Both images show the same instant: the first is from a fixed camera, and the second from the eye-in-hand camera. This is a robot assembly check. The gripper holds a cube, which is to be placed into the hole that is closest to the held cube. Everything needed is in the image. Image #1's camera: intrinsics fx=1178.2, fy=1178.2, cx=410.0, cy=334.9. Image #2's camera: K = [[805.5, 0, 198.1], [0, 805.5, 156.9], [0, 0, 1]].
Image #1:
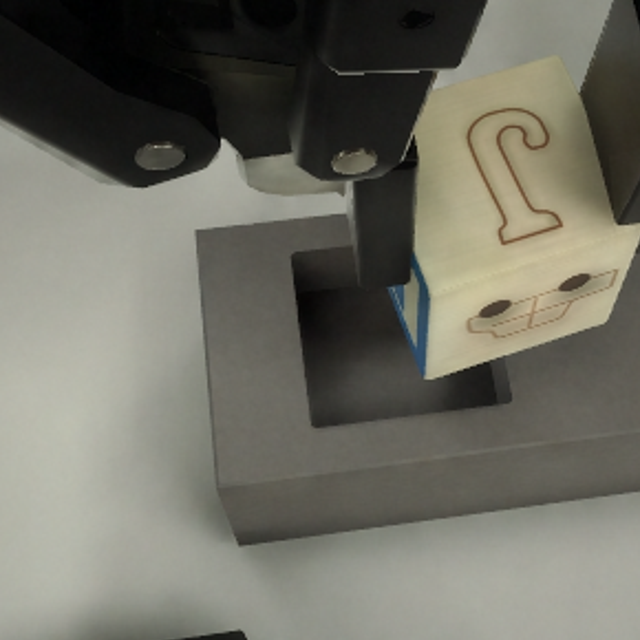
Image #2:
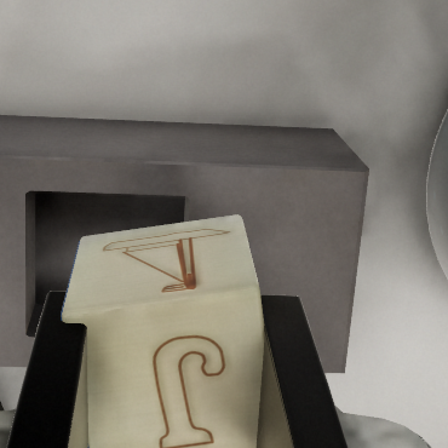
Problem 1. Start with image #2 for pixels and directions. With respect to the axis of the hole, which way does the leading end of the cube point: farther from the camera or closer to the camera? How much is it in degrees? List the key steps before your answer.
Leading end at (171, 296)
20 mm back along its center line: (172, 353)
If it were straight, that would be at (175, 350)
The difference has a component of 2.7 px farther from the camera
At about 5.5 px/mm, that's 2.7 / 5.5 = 0.5 mm
Its rear end leans asin(0.5 / 20) = 1° that way, so its leading end points closer to the camera
So: closer, 1 degree
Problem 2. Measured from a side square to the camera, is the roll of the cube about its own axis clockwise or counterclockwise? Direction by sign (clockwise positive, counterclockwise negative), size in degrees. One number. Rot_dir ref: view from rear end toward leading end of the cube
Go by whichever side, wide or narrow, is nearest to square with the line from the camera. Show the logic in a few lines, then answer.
Across its leading end, its midline runs from (93, 307) to (250, 285)
Square to the camera, that would run from (91, 298) to (251, 294)
So it's rolled about 7° counterclockwise
So: -7
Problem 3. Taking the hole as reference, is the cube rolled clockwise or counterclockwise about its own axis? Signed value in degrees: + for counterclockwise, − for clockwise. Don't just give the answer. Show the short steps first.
Across its leading end, its midline runs from (93, 307) to (250, 285)
Matched to the hole, that would run from (91, 293) to (250, 298)
So it's rolled about 11° counterclockwise
So: 11
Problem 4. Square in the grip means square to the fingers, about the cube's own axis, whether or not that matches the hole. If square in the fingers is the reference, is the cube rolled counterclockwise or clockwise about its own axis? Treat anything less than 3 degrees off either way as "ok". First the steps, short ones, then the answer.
Across its leading end, its midline runs from (93, 307) to (250, 285)
Square in the fingers, that would run from (91, 294) to (251, 298)
So it's rolled about 10° counterclockwise
So: counterclockwise
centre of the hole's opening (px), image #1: (398, 325)
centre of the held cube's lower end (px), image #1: (482, 270)
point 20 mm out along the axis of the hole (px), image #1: (401, 266)
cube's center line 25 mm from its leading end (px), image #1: (495, 185)
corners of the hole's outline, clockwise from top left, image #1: (289, 252), (479, 230), (513, 402), (311, 429)
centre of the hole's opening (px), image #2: (106, 268)
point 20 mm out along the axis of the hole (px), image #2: (100, 313)
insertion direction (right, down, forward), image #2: [-0.06, -0.28, 0.96]
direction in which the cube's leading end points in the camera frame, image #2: [-0.04, -0.30, 0.95]
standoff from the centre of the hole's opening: 14.1 mm
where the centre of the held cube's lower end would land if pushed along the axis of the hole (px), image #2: (169, 265)
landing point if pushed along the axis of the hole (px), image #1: (475, 311)
